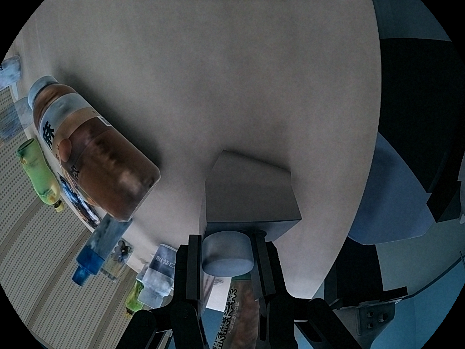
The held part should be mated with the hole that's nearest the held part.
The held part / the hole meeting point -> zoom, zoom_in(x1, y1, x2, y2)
zoom_in(150, 160, 320, 330)
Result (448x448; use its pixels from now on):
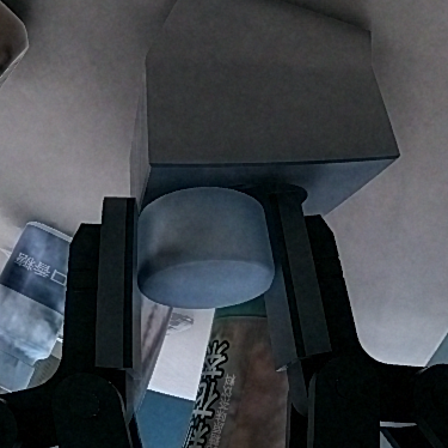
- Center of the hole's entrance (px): x=241, y=206
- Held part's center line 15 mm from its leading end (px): x=206, y=279
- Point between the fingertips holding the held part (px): x=201, y=238
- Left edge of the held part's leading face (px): x=138, y=226
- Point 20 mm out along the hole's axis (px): x=252, y=284
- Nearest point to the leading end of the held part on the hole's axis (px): x=243, y=223
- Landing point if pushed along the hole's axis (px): x=200, y=202
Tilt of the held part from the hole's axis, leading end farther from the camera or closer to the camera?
Farther
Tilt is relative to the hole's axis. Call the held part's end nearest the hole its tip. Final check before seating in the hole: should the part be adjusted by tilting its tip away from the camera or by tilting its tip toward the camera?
It should be adjusted by tilting its tip 15° toward the camera.
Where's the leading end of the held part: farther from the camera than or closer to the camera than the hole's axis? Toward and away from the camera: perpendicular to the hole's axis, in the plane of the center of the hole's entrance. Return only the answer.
Closer
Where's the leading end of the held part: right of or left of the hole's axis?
Left
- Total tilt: 15 degrees
